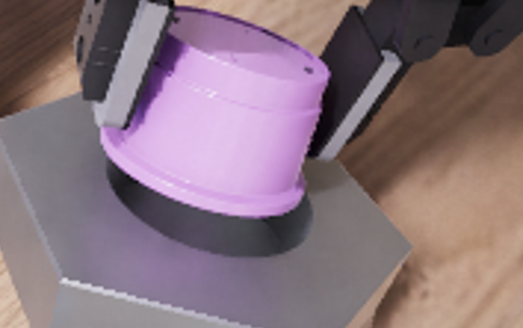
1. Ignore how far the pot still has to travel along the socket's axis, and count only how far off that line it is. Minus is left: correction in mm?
5 mm
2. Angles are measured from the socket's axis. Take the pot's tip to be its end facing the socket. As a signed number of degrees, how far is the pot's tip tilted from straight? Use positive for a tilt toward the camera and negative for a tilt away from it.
+7°
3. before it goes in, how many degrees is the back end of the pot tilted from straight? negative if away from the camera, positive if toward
-7°
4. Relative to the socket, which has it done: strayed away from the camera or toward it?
away
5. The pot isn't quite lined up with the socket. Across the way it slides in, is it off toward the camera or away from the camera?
away
